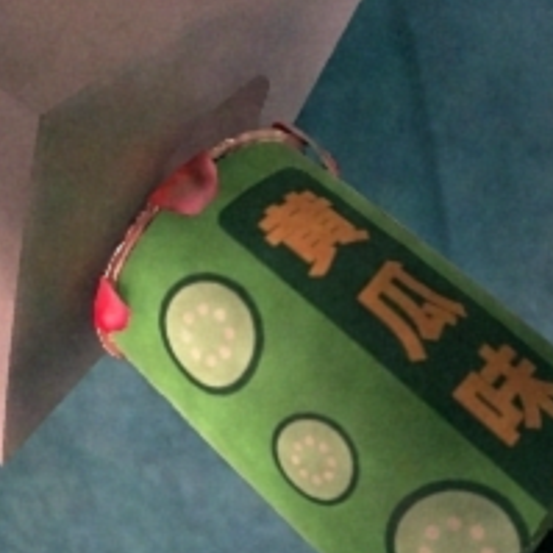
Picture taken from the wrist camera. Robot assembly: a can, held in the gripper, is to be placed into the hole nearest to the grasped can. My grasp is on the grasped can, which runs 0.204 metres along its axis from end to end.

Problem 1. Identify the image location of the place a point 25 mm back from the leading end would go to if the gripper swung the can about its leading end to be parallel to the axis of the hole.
[294, 308]

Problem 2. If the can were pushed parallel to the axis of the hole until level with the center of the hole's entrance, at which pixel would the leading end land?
[168, 216]

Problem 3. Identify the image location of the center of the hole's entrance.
[186, 196]

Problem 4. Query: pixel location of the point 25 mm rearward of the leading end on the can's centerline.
[285, 311]

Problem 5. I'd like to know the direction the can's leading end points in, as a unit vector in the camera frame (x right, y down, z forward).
[-0.66, -0.61, 0.43]

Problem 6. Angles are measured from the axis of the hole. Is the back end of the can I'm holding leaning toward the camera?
Yes.

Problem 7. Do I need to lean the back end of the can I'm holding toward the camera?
No.

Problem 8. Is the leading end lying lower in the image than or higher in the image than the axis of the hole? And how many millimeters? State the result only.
6.7 mm lower

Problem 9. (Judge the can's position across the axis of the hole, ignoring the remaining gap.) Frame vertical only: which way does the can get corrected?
Toward the top

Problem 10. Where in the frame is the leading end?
[210, 247]

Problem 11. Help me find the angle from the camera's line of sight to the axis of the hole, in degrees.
78

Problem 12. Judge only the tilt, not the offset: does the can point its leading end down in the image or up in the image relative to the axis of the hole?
Up

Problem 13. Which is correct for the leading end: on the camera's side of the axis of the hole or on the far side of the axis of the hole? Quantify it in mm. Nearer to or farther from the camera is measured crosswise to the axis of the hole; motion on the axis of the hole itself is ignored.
Hard to tell from this view: probably between 6.0 mm to the camera's side and 9.0 mm to the far side. A closer look or another angle would help.

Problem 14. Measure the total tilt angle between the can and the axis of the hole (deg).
21
